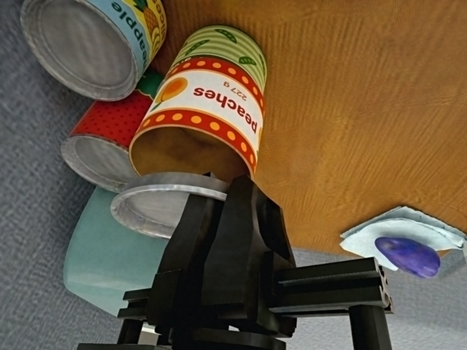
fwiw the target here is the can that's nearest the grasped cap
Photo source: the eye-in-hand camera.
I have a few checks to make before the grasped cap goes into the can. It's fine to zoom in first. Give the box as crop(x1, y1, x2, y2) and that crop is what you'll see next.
crop(80, 40, 360, 320)
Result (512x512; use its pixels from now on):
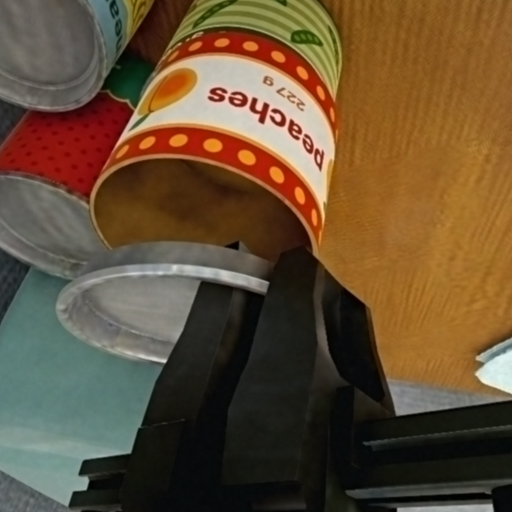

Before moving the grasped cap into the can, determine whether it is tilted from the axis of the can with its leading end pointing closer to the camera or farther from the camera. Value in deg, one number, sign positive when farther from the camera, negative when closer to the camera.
-5

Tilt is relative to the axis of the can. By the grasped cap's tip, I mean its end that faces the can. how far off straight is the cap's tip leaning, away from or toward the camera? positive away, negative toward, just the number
-5°

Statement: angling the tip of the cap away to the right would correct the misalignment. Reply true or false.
true

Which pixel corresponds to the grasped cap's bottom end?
(198, 299)

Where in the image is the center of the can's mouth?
(203, 241)

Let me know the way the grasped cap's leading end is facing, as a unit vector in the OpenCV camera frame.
[0.05, -0.86, 0.50]

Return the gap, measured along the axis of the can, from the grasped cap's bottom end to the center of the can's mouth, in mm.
18.5 mm

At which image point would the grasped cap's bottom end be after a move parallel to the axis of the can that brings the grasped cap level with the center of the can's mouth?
(216, 245)
